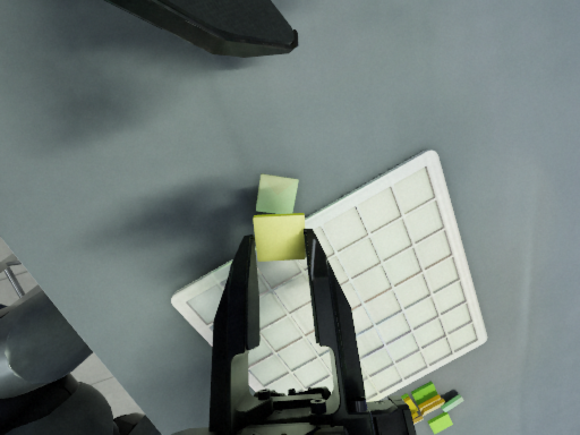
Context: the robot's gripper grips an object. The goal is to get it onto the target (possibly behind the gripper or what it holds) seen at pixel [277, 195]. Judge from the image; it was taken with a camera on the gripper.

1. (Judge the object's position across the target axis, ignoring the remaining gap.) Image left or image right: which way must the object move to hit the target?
Image right
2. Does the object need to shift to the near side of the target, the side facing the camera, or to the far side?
near
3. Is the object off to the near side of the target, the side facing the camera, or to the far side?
far
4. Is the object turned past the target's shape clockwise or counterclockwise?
counterclockwise
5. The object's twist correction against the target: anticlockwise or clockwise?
The twist correction is clockwise.
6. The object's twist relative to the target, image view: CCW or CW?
CCW
